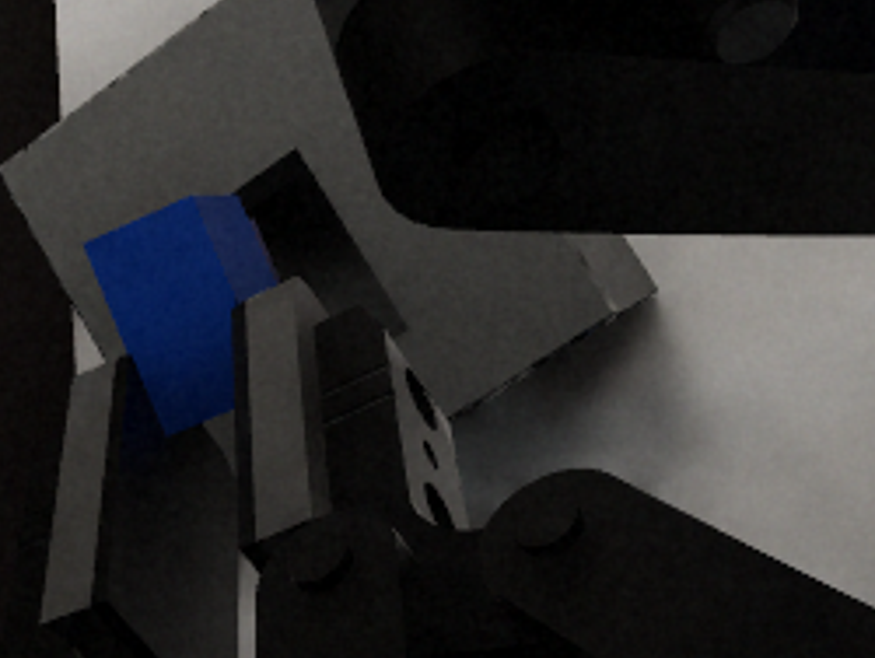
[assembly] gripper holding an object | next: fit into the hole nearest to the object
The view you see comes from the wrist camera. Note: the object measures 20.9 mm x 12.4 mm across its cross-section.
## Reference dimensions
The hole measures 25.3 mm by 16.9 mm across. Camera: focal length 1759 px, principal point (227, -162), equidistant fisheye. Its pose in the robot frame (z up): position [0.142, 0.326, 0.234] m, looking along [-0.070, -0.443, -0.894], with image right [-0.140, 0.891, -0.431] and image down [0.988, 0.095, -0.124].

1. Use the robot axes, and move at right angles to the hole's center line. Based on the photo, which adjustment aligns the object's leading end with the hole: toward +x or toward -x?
-x
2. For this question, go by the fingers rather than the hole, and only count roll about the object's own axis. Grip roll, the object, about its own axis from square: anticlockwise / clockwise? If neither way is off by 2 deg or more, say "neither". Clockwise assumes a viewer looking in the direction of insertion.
neither
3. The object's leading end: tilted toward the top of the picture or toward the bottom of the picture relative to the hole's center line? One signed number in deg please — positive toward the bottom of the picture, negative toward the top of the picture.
1
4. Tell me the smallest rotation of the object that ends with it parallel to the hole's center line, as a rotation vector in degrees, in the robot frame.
[8, 5, 0]
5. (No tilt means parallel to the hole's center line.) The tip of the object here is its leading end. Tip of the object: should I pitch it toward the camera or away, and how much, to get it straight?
Toward, 9°
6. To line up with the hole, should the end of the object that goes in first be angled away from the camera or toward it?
toward
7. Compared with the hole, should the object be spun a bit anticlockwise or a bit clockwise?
anticlockwise
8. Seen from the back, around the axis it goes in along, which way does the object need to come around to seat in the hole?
Counterclockwise
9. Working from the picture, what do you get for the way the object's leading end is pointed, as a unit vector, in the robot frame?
[0.08, -0.14, -0.99]
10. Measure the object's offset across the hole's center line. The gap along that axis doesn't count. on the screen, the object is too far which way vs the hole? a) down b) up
a
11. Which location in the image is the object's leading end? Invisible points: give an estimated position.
(250, 301)
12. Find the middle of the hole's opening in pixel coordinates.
(296, 274)
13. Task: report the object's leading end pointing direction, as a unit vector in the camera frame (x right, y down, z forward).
[0.29, 0.19, 0.94]
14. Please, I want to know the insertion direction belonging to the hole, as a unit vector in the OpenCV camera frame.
[0.43, 0.12, 0.89]
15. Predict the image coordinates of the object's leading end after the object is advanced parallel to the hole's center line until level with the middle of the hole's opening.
(299, 288)
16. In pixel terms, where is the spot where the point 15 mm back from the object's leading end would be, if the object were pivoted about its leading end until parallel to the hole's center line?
(189, 317)
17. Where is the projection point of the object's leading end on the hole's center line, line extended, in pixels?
(247, 287)
